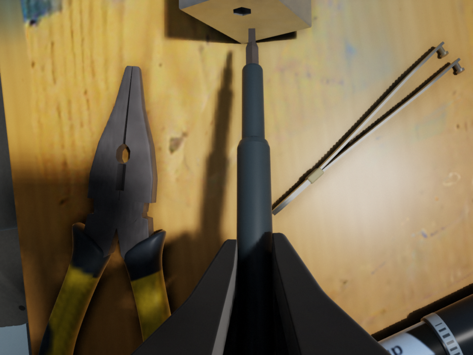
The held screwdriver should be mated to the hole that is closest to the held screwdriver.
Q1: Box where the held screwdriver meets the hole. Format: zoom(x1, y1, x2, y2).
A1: zoom(190, 0, 310, 120)
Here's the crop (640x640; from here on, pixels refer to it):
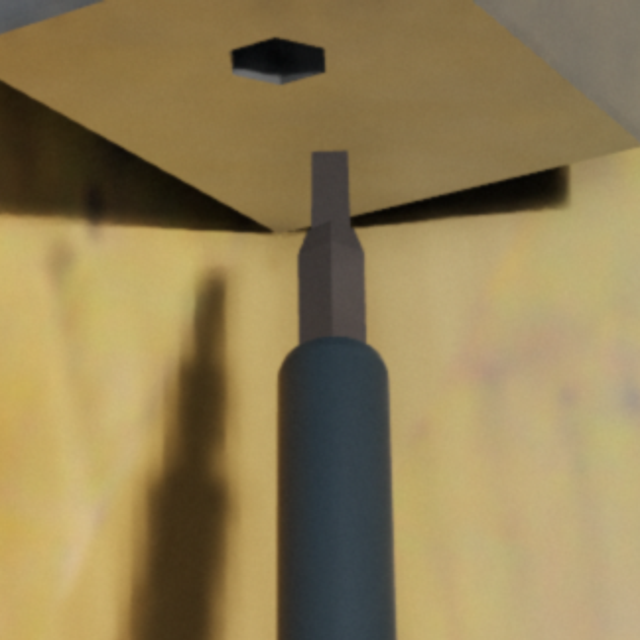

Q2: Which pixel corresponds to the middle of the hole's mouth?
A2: [277, 61]

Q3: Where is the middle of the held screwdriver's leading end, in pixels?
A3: [329, 153]

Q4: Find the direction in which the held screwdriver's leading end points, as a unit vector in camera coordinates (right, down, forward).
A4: [0.00, -0.92, 0.38]

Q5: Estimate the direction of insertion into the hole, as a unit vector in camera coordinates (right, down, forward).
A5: [-0.02, -1.00, 0.03]

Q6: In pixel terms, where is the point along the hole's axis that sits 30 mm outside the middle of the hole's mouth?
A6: [286, 512]

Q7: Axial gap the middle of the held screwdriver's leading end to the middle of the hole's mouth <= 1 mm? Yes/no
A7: no

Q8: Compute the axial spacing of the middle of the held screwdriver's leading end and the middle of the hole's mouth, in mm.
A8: 5.2

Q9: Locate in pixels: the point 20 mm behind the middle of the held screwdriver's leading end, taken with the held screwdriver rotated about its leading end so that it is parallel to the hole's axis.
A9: [335, 448]

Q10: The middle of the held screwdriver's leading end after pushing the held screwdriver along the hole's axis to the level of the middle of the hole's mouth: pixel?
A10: [328, 77]

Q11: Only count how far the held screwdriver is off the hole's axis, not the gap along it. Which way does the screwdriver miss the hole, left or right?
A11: right

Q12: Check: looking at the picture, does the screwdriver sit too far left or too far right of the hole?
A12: Too far right

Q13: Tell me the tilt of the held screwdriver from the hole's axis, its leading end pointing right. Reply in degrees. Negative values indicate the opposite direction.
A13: 0

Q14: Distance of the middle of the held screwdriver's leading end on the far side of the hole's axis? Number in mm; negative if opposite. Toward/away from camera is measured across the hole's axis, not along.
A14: 2.7

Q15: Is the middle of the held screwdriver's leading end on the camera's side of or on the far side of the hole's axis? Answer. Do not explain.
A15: far side

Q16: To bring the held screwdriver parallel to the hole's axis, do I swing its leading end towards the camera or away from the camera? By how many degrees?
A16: 21° towards

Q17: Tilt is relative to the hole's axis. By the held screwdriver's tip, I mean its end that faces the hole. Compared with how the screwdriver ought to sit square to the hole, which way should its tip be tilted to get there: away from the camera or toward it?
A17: Toward it

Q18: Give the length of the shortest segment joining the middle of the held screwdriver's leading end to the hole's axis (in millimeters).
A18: 4.3
